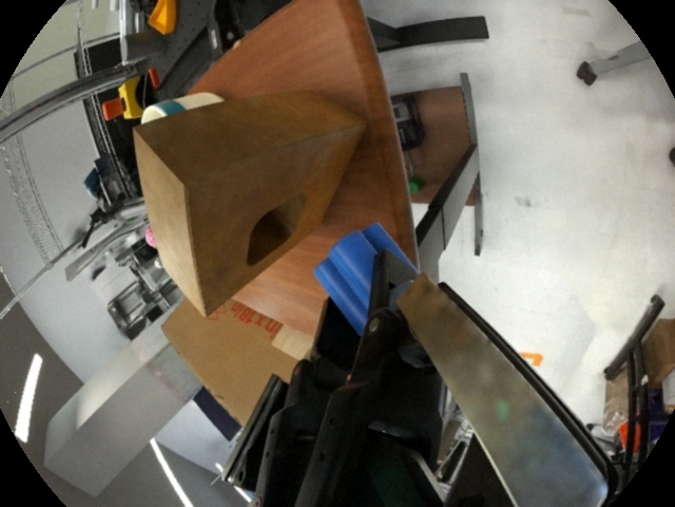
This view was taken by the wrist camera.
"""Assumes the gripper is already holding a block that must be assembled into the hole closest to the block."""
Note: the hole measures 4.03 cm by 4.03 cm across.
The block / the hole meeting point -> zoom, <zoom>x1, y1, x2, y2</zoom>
<zoom>250, 130, 450, 330</zoom>
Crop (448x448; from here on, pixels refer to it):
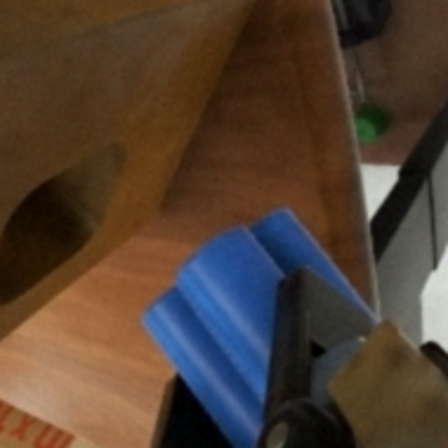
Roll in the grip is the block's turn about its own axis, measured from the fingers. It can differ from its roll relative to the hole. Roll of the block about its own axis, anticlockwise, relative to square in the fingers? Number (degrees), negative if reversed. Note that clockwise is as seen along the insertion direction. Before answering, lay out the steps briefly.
Across its leading end, its midline runs from (180, 305) to (257, 216)
Square in the fingers, that would run from (172, 308) to (265, 214)
So it's rolled about 10° anticlockwise
=> 10
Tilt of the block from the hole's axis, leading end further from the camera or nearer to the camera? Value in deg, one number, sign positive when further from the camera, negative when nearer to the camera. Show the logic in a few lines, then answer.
If it were straight, the block would be seen about 83° from end-on
It's seen about 78° from end-on
Its back end leans 83 - 78 = 5° nearer to the camera, so its leading end points further from the camera
=> 5
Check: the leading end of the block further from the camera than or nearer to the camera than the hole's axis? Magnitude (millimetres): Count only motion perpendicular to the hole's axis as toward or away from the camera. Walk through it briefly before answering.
Leading end at (215, 264), hole at (59, 225)
Gap along the axis ≈ 33.6 mm
Pushed straight in, it lands at (107, 176)
Its miss has a component of 5.6 px further from the camera
Scale that way ≈ 1.52 px/mm
Offset = 5.6 / 1.52 = 3.7 mm
=> further, 3.7 mm
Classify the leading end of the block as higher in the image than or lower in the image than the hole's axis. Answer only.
higher
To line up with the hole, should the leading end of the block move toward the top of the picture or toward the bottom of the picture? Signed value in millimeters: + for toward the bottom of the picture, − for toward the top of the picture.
16.1
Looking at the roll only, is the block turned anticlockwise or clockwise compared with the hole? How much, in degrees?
clockwise, 5 deg
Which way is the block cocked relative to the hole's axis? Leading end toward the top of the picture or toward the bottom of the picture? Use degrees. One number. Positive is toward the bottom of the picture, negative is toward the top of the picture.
-13
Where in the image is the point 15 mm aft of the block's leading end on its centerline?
(255, 317)
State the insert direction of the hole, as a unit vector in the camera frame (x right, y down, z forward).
[-0.77, -0.63, 0.13]
